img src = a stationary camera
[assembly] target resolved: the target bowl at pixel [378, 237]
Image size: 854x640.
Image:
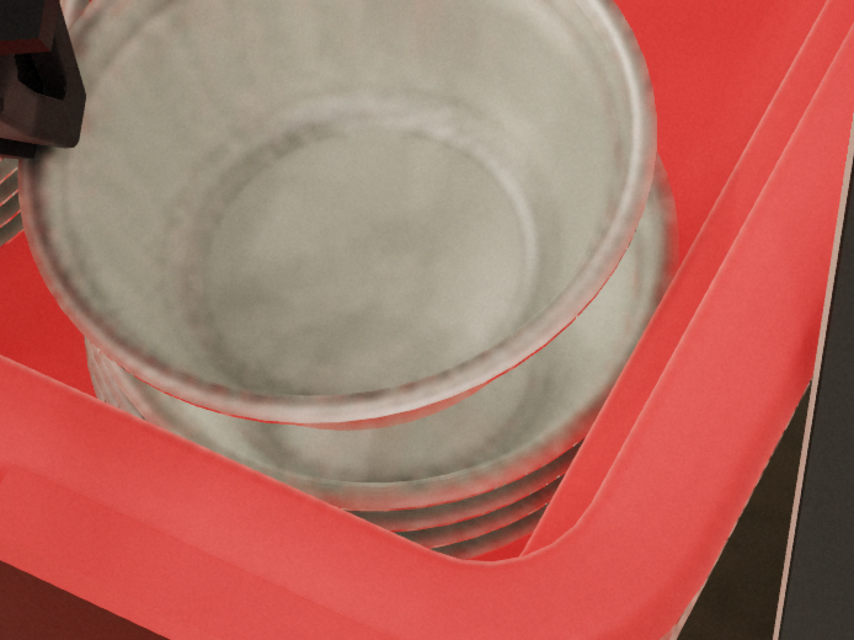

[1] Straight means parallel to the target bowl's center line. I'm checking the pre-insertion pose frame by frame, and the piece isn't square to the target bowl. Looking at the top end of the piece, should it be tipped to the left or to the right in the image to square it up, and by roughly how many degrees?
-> To the right, about 4.7°
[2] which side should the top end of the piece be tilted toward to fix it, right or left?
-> right
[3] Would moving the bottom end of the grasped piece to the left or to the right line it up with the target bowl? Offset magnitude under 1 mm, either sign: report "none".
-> Right
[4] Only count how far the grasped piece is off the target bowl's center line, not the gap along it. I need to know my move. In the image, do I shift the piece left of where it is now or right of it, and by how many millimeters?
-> Right of it, 4 mm
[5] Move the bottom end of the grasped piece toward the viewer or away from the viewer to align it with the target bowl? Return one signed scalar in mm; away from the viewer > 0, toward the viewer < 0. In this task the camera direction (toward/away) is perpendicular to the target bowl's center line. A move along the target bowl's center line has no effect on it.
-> 12
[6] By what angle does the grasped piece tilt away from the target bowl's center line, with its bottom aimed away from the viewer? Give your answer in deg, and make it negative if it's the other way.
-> -2.0
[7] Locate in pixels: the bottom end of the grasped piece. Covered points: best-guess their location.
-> [363, 266]
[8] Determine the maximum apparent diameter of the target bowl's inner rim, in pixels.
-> 551 px
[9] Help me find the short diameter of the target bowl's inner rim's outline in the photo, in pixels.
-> 472 px
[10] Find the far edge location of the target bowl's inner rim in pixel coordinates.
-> [362, 8]
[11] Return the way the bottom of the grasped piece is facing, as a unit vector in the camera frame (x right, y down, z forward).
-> [0.09, 0.51, 0.86]
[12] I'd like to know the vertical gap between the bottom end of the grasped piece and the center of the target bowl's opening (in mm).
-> 6 mm
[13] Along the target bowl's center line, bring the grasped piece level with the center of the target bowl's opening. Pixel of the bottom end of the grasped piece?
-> [364, 278]
